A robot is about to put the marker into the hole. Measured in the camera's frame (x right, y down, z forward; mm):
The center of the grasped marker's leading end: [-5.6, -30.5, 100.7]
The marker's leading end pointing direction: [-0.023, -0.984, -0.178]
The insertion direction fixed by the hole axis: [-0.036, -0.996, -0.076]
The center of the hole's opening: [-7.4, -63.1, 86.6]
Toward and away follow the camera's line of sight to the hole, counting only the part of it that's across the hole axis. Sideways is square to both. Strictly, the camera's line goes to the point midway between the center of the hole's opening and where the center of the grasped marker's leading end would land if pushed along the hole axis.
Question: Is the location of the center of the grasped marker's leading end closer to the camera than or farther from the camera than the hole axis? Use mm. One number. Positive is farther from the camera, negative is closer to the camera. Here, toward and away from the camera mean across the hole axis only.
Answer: +11.5

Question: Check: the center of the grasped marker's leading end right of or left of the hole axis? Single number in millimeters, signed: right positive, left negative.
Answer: +1.2

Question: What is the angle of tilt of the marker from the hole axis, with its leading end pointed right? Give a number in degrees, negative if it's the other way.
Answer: 0

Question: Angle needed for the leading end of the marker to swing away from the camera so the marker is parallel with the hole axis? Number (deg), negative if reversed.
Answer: +6
